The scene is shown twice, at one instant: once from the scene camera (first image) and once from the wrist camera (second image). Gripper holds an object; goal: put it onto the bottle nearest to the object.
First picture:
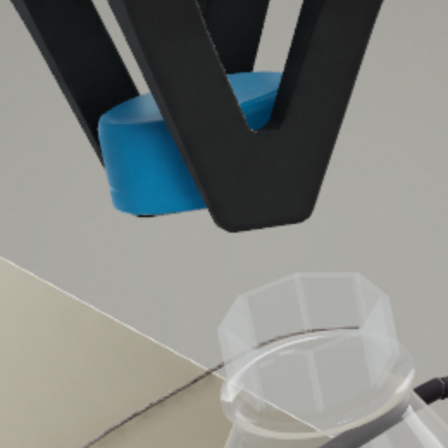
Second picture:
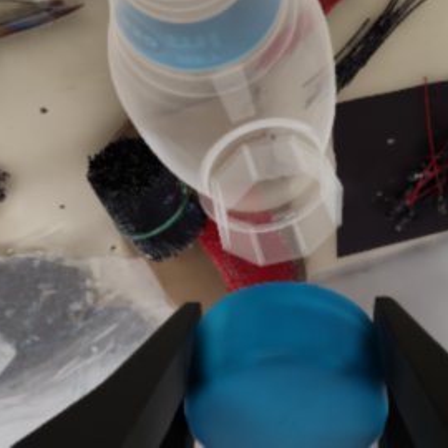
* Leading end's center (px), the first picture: [216, 185]
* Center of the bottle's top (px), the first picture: [302, 312]
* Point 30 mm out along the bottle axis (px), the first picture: [267, 144]
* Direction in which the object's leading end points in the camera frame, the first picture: [0.21, 0.95, 0.22]
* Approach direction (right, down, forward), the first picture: [0.19, 0.86, 0.48]
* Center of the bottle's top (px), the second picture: [282, 219]
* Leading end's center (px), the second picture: [285, 347]
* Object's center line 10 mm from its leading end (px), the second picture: [285, 398]
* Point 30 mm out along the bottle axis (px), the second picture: [329, 346]
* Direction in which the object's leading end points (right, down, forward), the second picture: [0.02, -0.50, 0.87]
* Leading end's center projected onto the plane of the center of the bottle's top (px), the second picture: [256, 250]
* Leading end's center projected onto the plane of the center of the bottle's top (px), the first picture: [244, 316]
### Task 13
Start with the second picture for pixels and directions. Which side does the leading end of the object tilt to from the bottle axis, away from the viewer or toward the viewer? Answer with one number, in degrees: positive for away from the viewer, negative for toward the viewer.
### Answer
8
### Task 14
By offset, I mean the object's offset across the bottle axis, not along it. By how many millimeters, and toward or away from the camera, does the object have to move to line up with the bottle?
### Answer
6.2 mm toward the camera.
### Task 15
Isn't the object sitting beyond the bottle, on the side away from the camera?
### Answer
Yes
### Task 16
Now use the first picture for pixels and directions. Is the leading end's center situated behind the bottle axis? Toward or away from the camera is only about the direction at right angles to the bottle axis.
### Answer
Yes
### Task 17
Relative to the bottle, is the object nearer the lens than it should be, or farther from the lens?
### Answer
Farther
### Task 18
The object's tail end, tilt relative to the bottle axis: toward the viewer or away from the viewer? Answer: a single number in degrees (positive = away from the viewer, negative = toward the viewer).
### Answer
15
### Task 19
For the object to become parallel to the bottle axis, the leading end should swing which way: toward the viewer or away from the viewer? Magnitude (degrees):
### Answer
15° away
